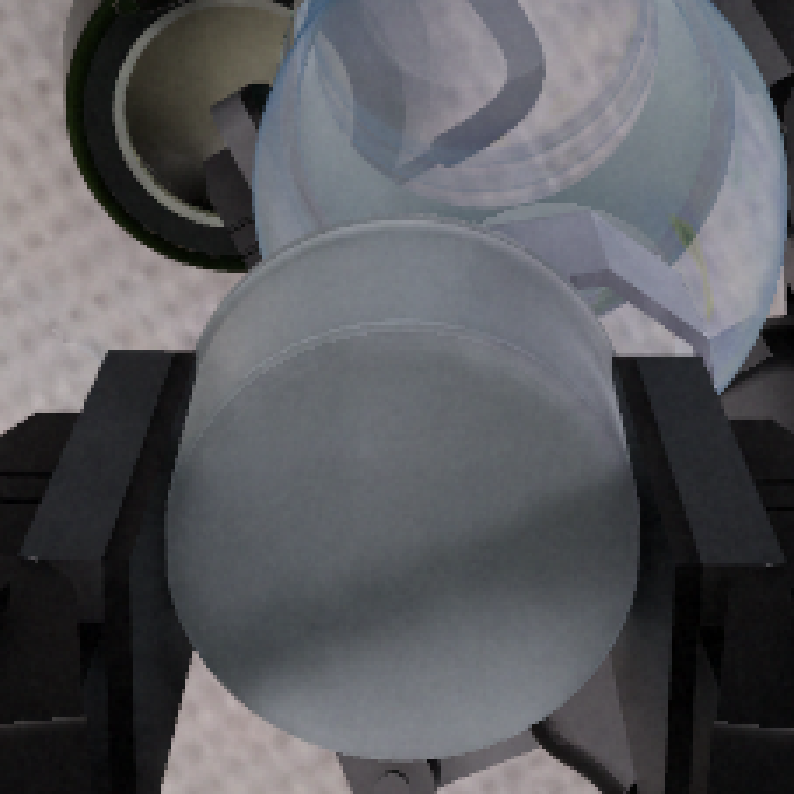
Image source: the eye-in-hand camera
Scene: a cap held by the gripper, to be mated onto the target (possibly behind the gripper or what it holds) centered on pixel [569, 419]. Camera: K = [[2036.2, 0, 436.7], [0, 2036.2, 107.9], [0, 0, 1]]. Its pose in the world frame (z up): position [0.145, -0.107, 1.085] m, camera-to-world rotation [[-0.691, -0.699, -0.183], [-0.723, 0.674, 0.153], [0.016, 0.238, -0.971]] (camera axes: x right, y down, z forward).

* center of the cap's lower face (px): [404, 424]
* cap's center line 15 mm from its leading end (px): [403, 510]
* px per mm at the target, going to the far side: 11.0
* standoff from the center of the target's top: 15.9 mm
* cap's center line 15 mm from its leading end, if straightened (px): [404, 508]
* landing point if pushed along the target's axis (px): [404, 351]
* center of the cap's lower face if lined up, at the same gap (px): [585, 498]
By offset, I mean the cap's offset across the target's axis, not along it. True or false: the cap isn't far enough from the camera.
True
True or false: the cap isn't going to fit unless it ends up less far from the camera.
False
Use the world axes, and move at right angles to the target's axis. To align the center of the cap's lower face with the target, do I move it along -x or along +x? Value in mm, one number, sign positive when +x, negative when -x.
-14.2
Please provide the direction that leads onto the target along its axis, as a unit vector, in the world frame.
[0.00, 0.00, -1.00]
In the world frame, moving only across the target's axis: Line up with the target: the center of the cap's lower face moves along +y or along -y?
-y
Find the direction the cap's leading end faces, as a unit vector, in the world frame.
[0.00, -0.01, -1.00]
